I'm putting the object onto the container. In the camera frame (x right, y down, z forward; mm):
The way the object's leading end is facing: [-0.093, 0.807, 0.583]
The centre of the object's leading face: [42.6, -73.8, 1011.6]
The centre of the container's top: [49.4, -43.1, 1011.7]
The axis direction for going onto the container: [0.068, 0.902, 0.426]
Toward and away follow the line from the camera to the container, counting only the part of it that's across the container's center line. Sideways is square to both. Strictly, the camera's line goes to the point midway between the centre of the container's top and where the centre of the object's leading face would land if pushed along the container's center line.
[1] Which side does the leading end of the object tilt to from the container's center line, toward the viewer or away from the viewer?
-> away

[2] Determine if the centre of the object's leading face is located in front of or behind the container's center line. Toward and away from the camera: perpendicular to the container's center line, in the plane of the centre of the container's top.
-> behind

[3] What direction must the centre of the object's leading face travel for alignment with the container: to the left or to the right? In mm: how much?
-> right, 5 mm

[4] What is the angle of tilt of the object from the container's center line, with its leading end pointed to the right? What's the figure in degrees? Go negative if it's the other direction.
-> -9
